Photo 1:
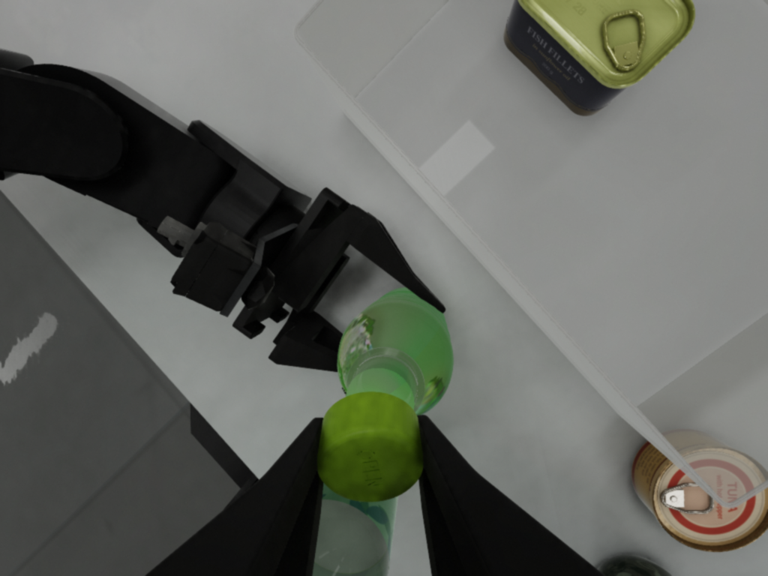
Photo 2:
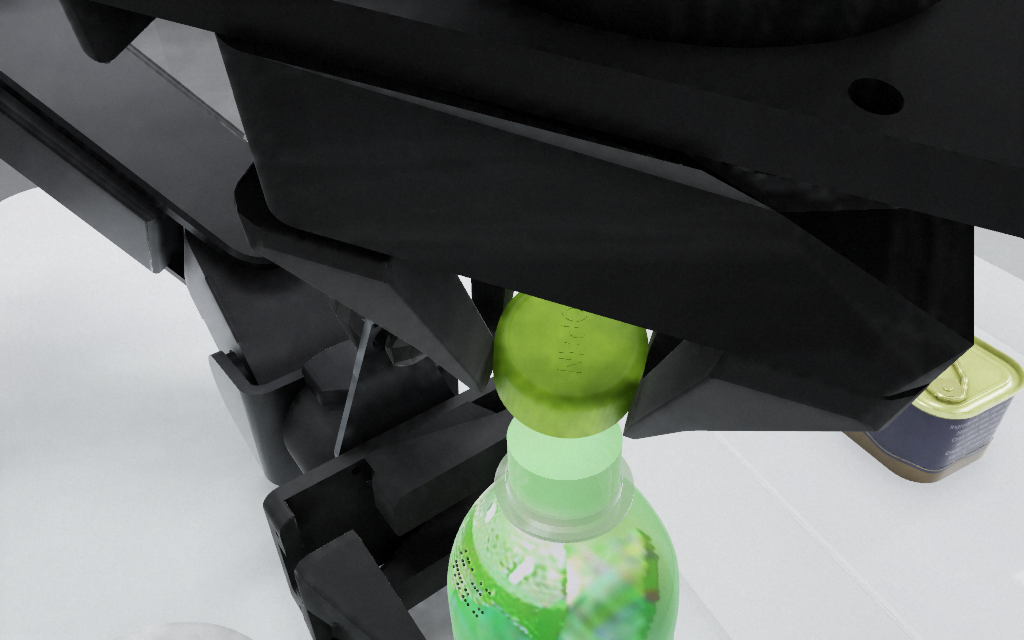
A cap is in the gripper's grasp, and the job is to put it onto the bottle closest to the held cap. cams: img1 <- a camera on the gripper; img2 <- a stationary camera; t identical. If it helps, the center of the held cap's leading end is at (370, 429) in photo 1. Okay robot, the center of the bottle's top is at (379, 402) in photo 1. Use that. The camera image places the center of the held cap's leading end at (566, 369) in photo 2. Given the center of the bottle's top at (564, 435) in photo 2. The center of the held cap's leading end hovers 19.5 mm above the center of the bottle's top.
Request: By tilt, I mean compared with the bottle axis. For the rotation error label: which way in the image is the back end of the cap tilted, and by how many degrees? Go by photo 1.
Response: Right, 14.6°
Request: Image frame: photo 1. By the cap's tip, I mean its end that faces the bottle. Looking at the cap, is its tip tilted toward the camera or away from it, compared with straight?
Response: toward
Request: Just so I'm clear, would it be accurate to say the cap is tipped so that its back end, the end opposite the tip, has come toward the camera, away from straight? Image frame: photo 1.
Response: No
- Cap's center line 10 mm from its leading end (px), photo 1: (370, 458)
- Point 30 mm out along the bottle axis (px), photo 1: (363, 447)
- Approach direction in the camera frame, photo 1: [0.13, -0.08, 0.99]
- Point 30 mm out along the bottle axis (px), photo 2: (567, 328)
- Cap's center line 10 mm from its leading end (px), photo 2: (570, 346)
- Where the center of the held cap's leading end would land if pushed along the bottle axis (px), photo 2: (564, 436)
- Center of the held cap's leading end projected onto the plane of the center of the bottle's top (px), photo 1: (379, 402)
